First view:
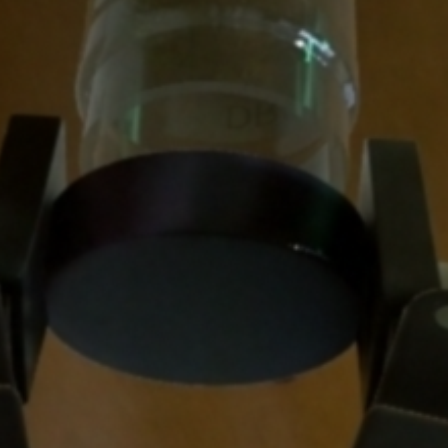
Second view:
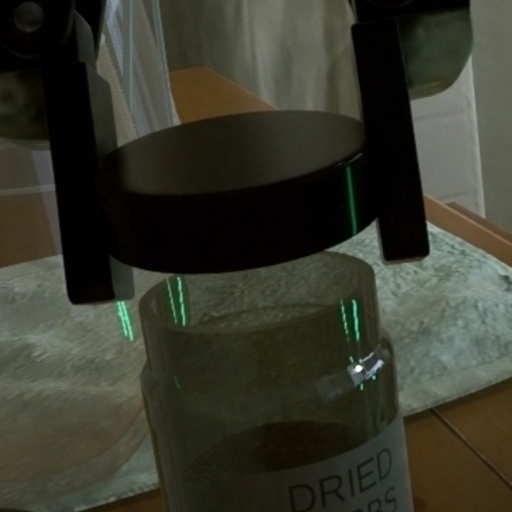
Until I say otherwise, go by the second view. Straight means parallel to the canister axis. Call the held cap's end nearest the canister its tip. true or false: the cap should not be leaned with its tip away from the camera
true
